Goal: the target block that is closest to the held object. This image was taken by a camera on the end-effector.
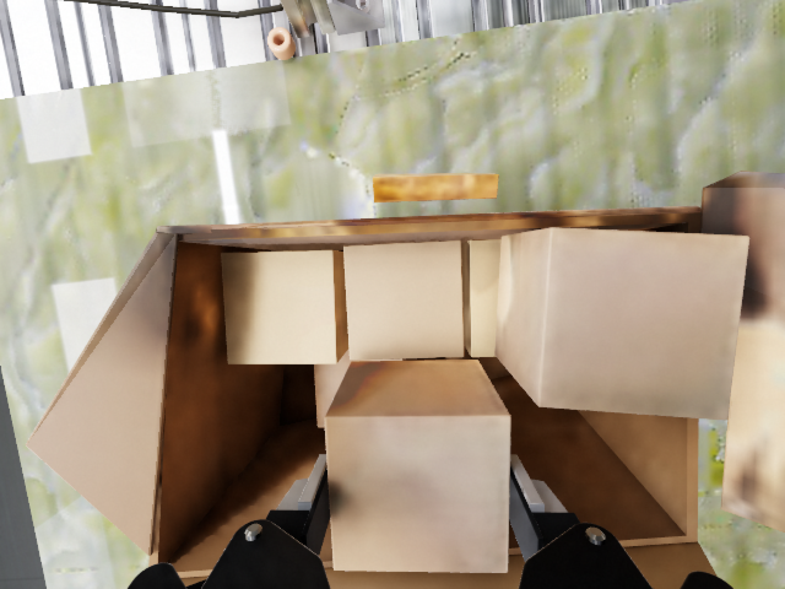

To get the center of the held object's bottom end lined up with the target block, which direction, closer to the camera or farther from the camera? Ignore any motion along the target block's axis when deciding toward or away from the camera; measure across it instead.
farther
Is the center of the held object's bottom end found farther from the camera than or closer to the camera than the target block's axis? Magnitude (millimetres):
12 mm closer
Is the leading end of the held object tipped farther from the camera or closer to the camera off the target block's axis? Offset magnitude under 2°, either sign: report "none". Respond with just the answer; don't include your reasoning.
closer
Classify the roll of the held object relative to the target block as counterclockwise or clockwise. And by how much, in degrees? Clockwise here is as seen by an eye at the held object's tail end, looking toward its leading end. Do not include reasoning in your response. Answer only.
1° clockwise
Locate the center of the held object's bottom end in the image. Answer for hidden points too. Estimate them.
(415, 416)
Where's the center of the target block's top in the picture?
(359, 387)
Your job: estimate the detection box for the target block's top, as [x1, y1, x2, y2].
[312, 343, 406, 428]
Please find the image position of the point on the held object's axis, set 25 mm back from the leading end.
(416, 446)
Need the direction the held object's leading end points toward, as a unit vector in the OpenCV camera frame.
[0.04, -0.15, 0.99]
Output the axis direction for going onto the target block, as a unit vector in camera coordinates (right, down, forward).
[0.06, -0.09, 0.99]
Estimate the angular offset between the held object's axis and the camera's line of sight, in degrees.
28
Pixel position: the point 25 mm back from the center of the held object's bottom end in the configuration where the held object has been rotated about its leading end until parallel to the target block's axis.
(415, 442)
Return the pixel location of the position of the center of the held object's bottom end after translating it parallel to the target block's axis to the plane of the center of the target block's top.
(415, 382)
